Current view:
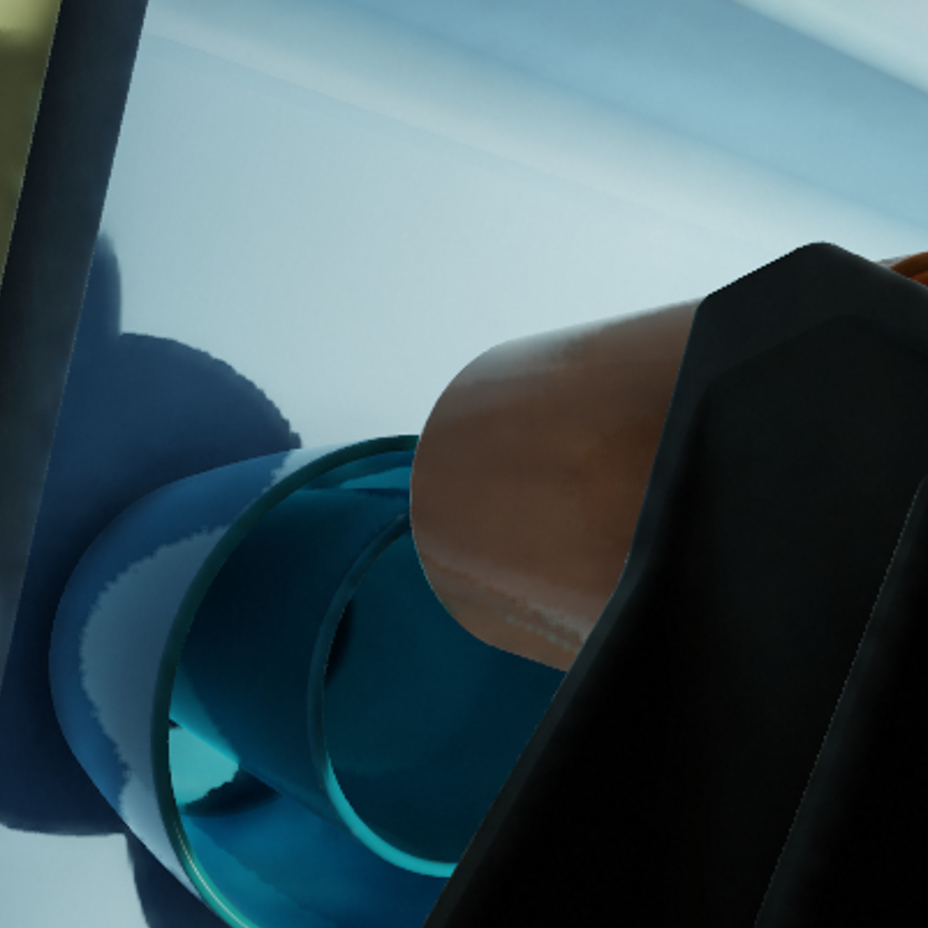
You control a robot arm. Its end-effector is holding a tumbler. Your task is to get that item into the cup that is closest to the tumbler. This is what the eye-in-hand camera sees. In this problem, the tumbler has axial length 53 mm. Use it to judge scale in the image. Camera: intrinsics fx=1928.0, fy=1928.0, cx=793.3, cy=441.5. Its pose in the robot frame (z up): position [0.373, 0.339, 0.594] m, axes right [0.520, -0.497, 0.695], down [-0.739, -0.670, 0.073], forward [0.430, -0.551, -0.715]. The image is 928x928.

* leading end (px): (536,494)
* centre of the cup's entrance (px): (486,682)
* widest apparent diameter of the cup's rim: 370 px
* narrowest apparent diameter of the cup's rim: 293 px
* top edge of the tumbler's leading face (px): (565,340)
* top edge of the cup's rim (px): (528,503)
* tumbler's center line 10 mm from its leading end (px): (605,497)
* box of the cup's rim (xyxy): [325, 501, 628, 863]
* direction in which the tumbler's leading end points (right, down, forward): [-0.72, -0.01, 0.69]
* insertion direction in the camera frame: [-0.69, -0.07, 0.72]
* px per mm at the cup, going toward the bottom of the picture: 9.7
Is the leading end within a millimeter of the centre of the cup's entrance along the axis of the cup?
no
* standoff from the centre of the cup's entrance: 16.0 mm
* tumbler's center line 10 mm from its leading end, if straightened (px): (602,504)
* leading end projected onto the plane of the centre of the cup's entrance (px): (441,479)
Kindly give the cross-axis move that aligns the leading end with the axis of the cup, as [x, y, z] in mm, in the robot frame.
[-11.3, -19.1, 0.0]
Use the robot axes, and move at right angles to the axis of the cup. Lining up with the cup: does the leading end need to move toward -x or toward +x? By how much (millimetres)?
-x, 11.3 mm
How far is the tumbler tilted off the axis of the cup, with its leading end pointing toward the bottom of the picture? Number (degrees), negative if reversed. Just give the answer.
3.8
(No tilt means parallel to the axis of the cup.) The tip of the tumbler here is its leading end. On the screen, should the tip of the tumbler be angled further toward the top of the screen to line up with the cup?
Yes
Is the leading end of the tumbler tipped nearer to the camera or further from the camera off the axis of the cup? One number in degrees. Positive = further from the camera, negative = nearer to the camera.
-1.2
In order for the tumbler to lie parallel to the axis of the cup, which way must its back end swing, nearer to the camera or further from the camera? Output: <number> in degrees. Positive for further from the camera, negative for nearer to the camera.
-1.2
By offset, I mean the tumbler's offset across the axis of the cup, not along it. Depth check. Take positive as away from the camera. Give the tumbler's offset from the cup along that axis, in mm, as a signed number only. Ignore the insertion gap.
-11.2
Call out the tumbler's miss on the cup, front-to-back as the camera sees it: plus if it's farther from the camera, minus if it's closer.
-11.2 mm
